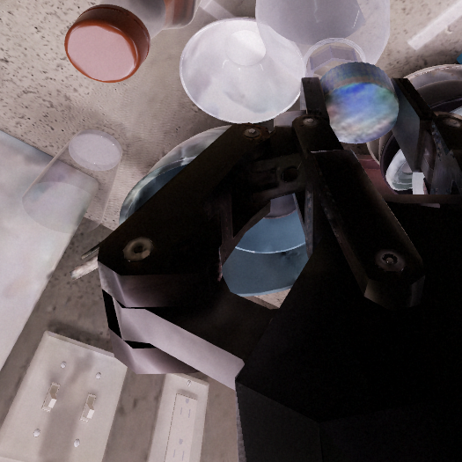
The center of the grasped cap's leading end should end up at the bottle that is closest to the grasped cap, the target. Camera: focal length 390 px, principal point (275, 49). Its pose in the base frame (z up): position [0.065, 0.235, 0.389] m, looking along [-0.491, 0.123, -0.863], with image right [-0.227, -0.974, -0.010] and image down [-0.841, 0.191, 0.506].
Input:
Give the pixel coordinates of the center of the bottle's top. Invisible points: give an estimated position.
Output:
(337, 84)
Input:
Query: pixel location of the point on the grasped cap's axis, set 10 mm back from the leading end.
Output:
(357, 108)
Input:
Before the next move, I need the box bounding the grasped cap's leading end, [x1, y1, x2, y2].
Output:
[314, 61, 392, 122]
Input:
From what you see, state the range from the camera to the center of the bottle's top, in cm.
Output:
17.2 cm
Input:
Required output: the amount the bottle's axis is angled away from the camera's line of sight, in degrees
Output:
36
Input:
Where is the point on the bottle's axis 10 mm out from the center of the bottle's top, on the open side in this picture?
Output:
(341, 98)
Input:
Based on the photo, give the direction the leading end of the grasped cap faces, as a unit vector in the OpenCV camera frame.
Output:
[0.01, -0.52, 0.85]
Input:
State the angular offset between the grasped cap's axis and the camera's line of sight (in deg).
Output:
39
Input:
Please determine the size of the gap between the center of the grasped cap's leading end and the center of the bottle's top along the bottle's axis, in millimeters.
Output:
3.6
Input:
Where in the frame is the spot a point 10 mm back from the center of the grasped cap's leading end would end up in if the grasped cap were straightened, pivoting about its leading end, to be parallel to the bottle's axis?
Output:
(357, 108)
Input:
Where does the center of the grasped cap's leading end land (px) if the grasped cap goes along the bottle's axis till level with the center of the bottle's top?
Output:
(351, 88)
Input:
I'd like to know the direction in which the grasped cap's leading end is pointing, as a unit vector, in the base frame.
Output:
[0.02, -0.01, -1.00]
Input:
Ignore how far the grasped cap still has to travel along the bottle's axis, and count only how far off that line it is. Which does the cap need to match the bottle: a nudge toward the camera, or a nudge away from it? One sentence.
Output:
It needs a nudge toward the camera.
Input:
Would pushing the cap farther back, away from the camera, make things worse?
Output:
Yes
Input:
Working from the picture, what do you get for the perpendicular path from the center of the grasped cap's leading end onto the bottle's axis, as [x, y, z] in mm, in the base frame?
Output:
[3.4, 5.6, 0.0]
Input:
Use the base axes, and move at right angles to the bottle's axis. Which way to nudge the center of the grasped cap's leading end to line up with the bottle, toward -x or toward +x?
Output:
+x
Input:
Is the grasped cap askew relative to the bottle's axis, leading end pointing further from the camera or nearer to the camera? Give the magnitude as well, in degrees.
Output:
1° nearer
